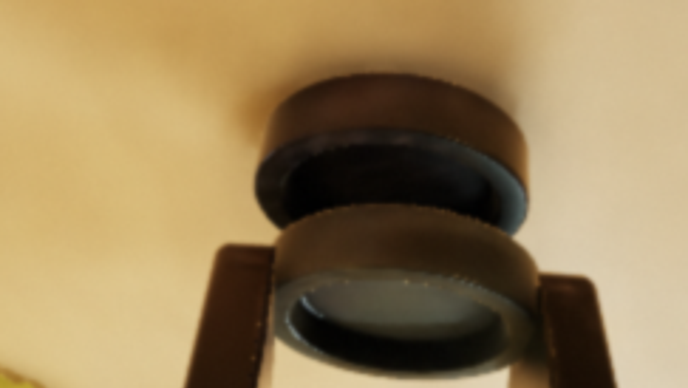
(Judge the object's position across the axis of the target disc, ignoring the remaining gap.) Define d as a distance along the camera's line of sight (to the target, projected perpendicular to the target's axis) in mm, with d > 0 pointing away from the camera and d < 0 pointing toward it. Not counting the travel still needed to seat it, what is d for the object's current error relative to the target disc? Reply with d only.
6.4

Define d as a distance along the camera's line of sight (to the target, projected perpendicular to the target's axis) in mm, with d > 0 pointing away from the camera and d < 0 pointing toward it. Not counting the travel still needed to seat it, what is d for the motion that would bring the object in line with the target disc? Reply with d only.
-6.4

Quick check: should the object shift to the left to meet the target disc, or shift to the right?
It should shift to the left.

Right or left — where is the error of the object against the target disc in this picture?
Right
